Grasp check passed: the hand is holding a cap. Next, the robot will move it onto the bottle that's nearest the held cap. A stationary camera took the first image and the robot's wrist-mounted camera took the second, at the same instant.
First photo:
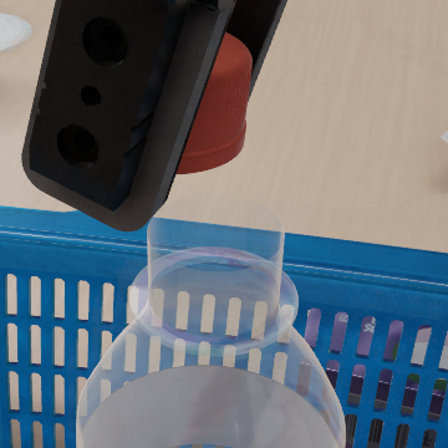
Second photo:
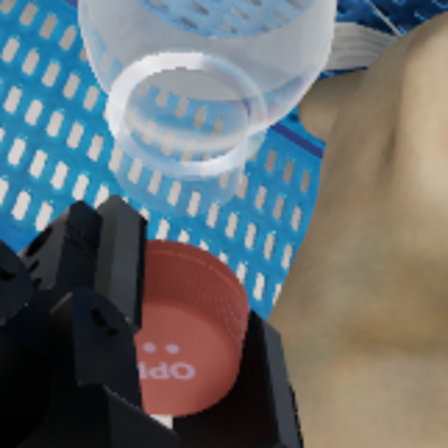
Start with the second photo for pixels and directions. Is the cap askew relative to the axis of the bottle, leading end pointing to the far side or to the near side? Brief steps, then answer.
If it were straight, the cap would be seen about 48° from end-on
It's seen about 43° from end-on
Its tail end leans 48 - 43 = 5° to the near side, so its leading end points to the far side
So: Far side
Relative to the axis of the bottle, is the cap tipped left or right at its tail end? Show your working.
Leading end at (168, 302)
10 mm back along its center line: (159, 341)
If it were straight, that would be at (160, 345)
The difference has a component of 1.9 px left
At about 5.84 px/mm, that's 1.9 / 5.84 = 0.3 mm
Its tail end leans asin(0.3 / 10) = 2° that way, so its leading end points right
So: Left
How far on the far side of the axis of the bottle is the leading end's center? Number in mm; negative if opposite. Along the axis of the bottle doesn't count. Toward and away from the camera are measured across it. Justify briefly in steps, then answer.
The second photo: leading end at (168, 302), bottle at (186, 119)
The first photo: leading end at (155, 133), bottle at (213, 294)
Let g be the gap along the axis, d the offset away from the second photo's camera, and s the offset to the right in the second photo
s ≈ 3.0 mm
In the second photo it looks 32.6 mm out along the axis: 0.62 g + 0.78 d - 0.01 s = 32.6
In the first photo it looks 25.9 mm out along the axis: 0.79 g - 0.17 d - 0.6 s = 25.9
Solving: g = 37.6 mm, d = 11.9 mm
So: 11.9
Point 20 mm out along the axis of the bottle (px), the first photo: (216, 206)
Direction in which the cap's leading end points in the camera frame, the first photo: [-0.05, 0.84, 0.54]
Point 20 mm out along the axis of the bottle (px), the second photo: (173, 186)
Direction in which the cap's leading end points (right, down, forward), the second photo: [0.14, -0.58, 0.80]
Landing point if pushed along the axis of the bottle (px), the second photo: (192, 165)
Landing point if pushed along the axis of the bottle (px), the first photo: (157, 312)
